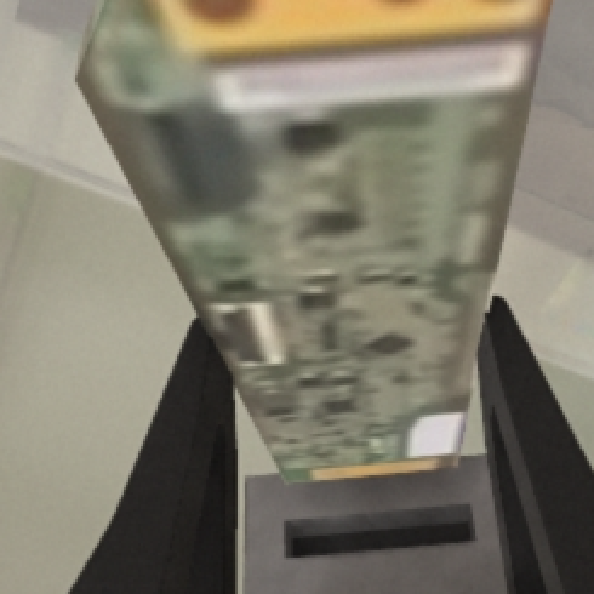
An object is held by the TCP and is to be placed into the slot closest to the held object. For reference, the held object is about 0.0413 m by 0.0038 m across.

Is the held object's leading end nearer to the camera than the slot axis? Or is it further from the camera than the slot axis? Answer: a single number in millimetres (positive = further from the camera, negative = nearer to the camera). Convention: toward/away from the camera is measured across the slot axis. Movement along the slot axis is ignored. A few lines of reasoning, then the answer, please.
Leading end at (370, 467), slot at (378, 530)
Gap along the axis ≈ 13.4 mm
Pushed straight in, it lands at (373, 487)
Its miss has a component of 43.3 px further from the camera
Scale that way ≈ 4.01 px/mm
Offset = 43.3 / 4.01 = 10.8 mm
=> +10.8

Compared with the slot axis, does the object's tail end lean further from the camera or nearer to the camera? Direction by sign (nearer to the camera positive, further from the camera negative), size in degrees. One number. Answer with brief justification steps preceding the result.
Leading end at (370, 467)
50 mm back along its center line: (360, 402)
If it were straight, that would be at (355, 369)
The difference has a component of 32.7 px nearer to the camera
At about 4.79 px/mm, that's 32.7 / 4.79 = 6.8 mm
Its tail end leans asin(6.8 / 50) = 8° that way, so its leading end points further from the camera
=> +8
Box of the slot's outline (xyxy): [284, 503, 476, 558]
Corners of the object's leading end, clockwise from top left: (284, 467), (454, 452), (456, 467), (285, 483)
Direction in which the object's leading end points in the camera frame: [0.05, 0.50, 0.86]
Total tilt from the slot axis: 8°
